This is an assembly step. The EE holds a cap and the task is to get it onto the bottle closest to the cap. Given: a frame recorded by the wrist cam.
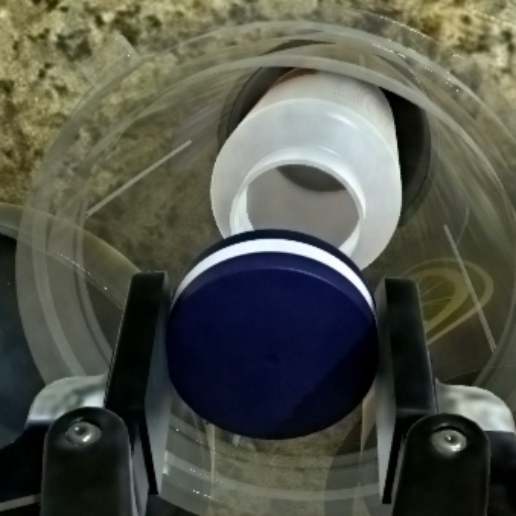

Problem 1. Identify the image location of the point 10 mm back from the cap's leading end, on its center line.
(271, 350)

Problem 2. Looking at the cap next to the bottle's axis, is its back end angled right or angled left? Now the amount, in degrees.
7° right

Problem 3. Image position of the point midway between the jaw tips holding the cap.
(272, 309)

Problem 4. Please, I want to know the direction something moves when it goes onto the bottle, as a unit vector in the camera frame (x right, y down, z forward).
[0.15, -0.44, 0.89]

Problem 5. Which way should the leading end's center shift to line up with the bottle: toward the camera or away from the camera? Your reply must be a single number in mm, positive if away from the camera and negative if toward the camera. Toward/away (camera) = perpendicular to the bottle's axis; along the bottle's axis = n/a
-7.4

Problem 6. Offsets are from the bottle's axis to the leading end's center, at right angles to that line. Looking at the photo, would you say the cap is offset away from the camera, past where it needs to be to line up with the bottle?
Yes

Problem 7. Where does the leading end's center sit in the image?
(273, 320)

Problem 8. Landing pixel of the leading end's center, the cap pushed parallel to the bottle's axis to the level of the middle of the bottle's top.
(292, 253)

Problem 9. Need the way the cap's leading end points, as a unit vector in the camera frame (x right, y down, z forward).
[0.05, -0.53, 0.85]

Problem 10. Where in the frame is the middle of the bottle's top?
(296, 224)

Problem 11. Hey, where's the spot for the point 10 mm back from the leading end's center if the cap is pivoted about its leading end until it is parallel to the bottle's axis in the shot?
(265, 345)

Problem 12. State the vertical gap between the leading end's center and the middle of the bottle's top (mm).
34.4

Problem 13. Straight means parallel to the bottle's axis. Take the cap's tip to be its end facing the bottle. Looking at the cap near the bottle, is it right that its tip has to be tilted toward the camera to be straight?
No

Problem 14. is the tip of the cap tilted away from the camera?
no

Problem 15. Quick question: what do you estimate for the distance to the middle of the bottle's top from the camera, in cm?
17.1 cm
